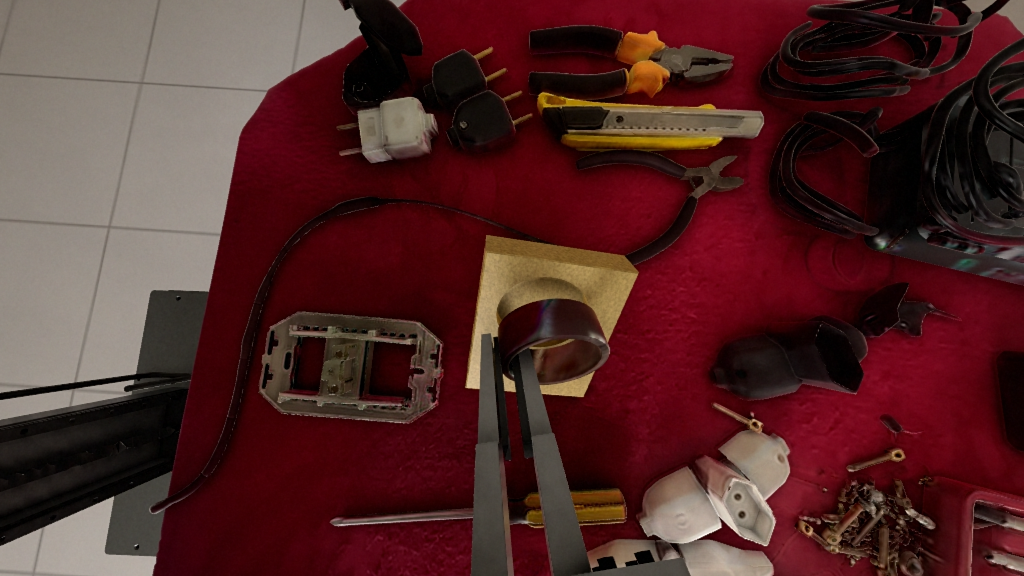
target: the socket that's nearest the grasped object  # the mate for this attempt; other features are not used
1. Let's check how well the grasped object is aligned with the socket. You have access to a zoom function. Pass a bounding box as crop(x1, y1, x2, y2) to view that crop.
crop(420, 180, 630, 390)
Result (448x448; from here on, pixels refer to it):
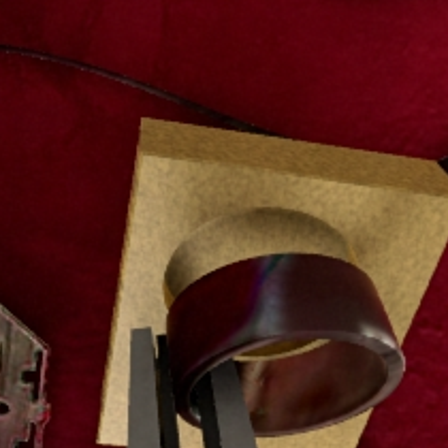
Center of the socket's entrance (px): (261, 287)
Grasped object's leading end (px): (272, 317)
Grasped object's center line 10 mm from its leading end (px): (281, 358)
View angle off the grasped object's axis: 57°
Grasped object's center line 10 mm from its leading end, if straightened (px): (280, 349)
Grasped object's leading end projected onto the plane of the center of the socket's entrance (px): (260, 271)

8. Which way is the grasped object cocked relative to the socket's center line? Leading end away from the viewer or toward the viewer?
Toward

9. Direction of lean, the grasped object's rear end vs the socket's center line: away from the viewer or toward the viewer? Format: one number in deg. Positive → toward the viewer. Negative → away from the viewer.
-17

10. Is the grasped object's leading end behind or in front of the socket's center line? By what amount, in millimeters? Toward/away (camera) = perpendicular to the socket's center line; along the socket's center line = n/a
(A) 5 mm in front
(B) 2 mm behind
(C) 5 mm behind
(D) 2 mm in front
A

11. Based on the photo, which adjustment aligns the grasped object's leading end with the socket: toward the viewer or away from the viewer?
Away
